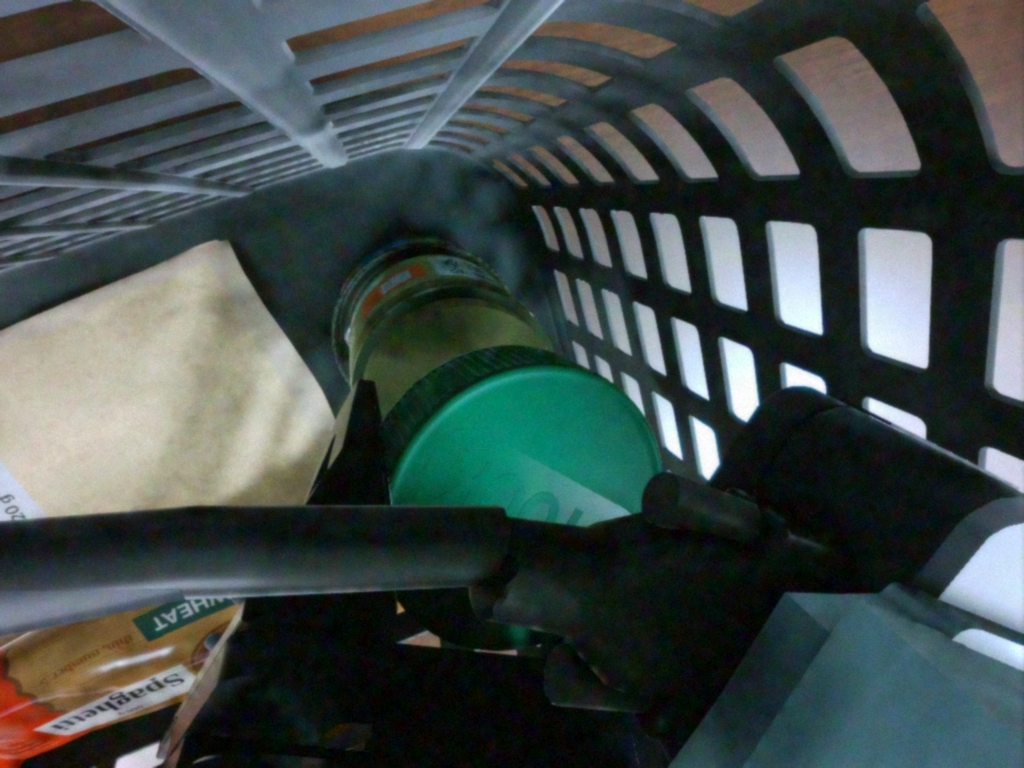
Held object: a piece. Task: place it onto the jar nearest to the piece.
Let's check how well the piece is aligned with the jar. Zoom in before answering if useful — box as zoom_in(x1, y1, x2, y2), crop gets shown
zoom_in(220, 200, 740, 720)
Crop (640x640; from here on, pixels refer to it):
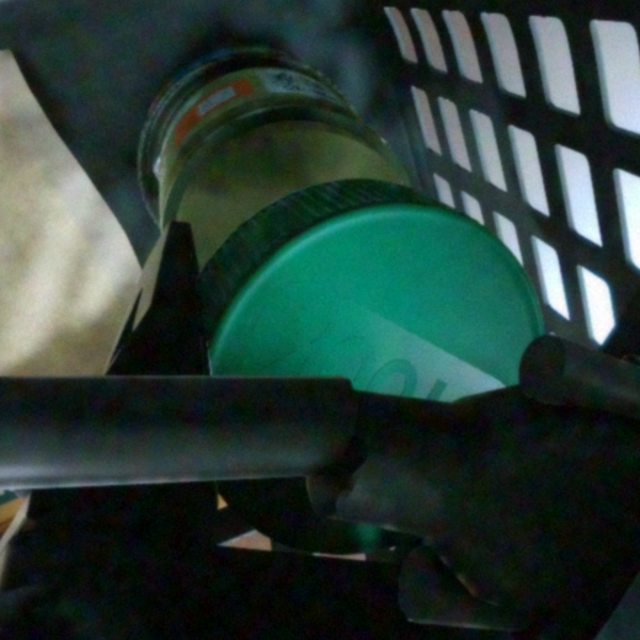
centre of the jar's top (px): (301, 250)
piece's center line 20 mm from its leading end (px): (386, 388)
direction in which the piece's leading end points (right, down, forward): [-0.35, -0.21, 0.91]
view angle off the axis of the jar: 26 degrees
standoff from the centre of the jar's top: 38.5 mm
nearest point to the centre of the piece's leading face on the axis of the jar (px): (334, 328)
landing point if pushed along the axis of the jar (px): (313, 265)
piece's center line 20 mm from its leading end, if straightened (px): (374, 405)

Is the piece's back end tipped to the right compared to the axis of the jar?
yes

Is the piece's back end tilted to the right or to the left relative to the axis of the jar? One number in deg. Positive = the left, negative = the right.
-9

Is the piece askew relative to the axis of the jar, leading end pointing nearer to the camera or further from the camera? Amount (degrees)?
further, 6 degrees

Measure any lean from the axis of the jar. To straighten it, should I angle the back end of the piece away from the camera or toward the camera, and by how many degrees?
Away from the camera, 6 degrees

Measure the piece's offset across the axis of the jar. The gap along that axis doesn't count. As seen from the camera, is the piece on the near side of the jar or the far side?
far

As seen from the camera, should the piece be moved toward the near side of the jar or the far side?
near
